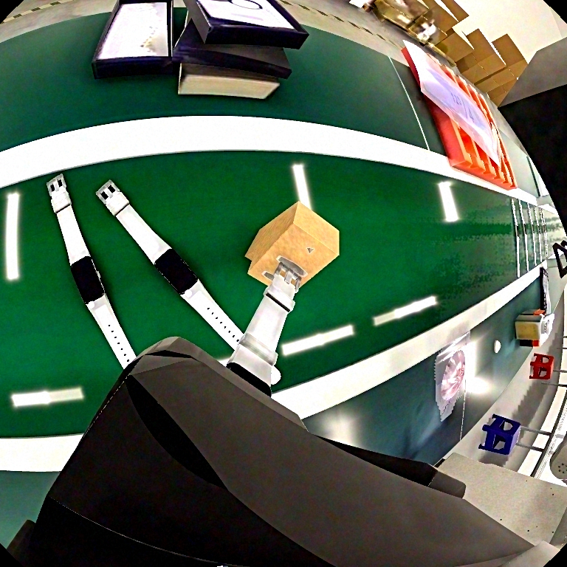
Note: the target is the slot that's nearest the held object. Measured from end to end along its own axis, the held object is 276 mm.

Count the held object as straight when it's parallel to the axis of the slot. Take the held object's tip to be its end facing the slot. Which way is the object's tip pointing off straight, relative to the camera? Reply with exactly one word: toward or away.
away

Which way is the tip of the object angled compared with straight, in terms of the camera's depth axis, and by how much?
Away from the camera, 12.0°

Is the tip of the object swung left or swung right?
It's swung right.
